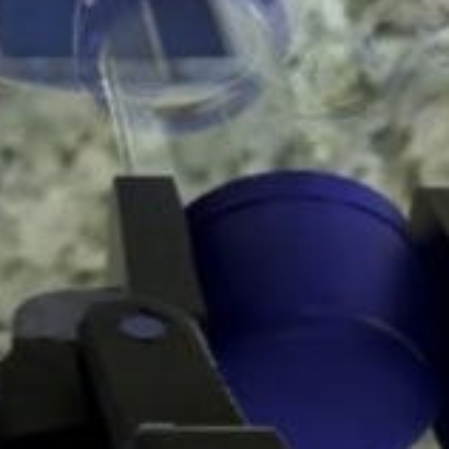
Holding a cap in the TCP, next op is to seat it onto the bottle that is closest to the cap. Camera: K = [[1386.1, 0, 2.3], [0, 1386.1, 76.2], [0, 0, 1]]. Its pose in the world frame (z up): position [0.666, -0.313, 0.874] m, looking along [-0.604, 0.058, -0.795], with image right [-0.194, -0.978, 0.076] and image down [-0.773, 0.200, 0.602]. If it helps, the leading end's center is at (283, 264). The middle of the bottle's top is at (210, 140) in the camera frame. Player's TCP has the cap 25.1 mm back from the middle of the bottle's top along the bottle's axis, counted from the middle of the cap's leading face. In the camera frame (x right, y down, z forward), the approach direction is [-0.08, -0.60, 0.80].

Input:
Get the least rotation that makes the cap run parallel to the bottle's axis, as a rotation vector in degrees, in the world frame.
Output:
[7, 1, 0]
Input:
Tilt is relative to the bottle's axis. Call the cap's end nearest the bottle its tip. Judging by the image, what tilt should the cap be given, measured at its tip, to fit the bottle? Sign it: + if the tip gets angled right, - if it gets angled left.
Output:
-7°
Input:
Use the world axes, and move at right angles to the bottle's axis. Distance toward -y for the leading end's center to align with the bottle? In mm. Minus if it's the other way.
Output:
-4
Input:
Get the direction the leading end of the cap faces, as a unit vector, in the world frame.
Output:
[0.02, -0.13, -0.99]
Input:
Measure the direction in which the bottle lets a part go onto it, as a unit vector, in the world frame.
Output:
[0.00, 0.00, -1.00]
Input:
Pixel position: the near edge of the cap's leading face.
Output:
(255, 174)
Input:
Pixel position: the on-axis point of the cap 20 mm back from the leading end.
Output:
(303, 396)
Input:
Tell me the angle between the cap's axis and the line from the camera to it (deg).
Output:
47°
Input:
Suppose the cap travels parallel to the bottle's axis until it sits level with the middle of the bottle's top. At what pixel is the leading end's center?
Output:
(240, 134)
